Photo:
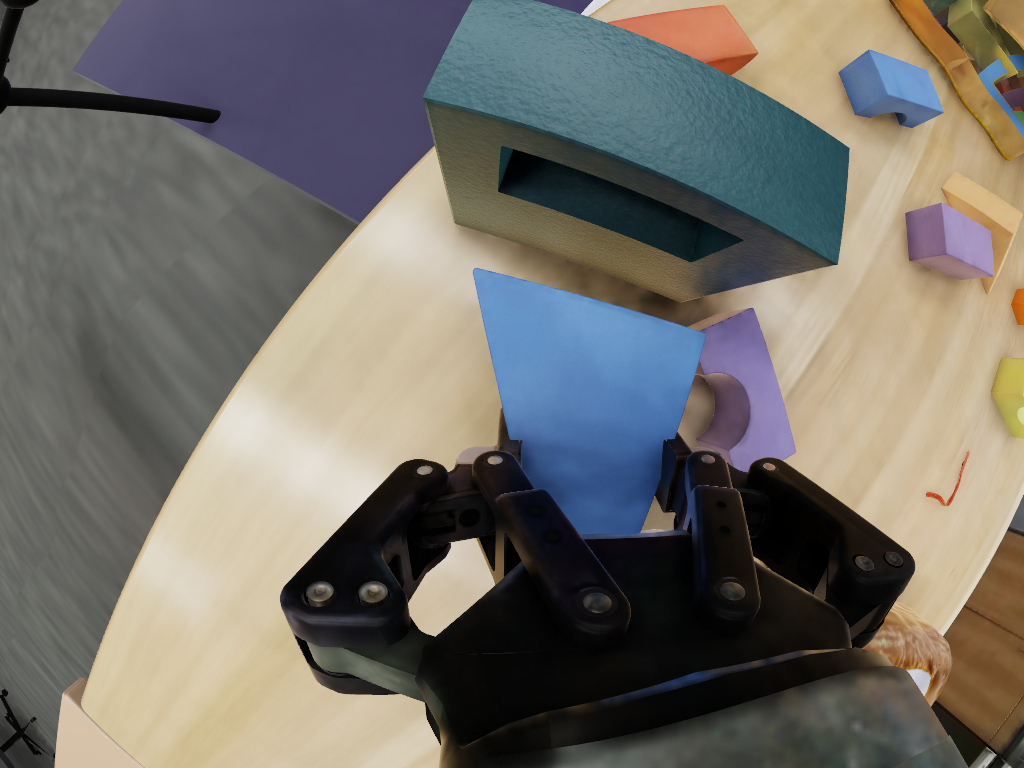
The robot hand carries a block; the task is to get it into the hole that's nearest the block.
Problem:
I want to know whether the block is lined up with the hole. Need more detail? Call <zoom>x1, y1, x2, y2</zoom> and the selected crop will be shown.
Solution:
<zoom>410, 110, 870, 570</zoom>
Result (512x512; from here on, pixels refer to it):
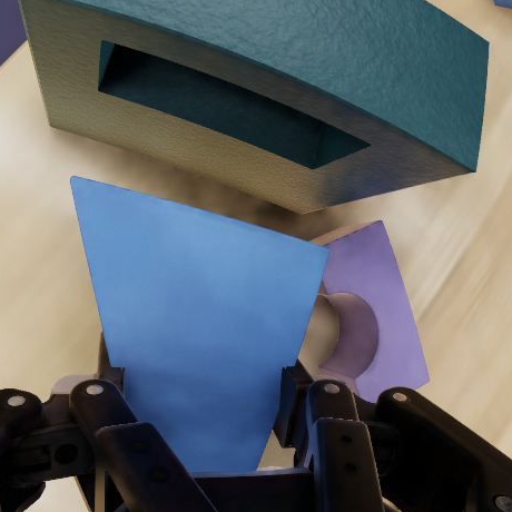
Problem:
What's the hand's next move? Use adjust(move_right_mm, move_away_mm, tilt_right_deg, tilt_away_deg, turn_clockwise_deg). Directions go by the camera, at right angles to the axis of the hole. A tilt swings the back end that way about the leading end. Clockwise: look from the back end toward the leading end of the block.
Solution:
adjust(-0.2, -10.4, -2, -8, 0)
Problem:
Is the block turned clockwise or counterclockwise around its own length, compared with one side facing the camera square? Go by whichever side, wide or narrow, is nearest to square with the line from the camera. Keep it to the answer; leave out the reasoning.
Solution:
clockwise
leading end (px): (195, 210)
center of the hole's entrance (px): (225, 110)
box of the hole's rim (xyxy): [97, 38, 372, 170]
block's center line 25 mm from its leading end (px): (173, 290)
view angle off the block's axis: 88°
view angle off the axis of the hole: 68°
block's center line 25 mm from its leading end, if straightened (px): (170, 290)
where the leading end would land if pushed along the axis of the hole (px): (222, 122)
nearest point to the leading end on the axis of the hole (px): (197, 203)
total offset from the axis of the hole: 10.4 mm
